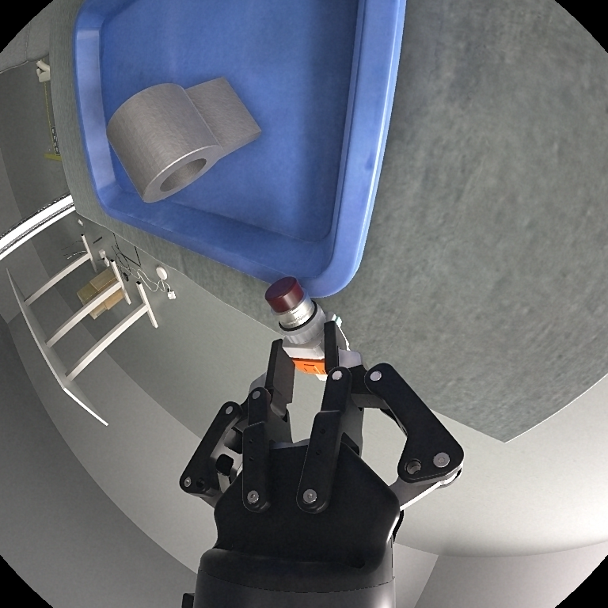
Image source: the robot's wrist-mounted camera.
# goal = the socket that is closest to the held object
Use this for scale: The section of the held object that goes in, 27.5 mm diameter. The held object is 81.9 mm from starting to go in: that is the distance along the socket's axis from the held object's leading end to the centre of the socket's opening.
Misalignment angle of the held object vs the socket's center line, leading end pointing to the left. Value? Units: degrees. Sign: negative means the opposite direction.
0
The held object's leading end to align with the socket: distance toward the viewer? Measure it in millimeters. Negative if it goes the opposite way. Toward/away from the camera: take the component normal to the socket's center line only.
2
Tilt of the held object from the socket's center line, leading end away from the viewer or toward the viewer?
Toward
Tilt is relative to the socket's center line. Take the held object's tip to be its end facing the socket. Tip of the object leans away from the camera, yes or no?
No
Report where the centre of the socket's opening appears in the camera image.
(183, 175)
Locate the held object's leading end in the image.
(279, 286)
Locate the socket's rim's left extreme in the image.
(160, 191)
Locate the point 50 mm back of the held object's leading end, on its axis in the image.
(317, 344)
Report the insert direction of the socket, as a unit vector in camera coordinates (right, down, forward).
[-0.51, -0.79, -0.34]
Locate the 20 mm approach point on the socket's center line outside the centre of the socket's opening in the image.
(201, 204)
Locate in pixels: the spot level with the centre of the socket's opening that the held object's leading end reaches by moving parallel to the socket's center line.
(200, 165)
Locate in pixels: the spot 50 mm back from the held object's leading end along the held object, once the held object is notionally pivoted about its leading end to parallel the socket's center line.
(322, 351)
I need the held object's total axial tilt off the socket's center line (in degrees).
11°
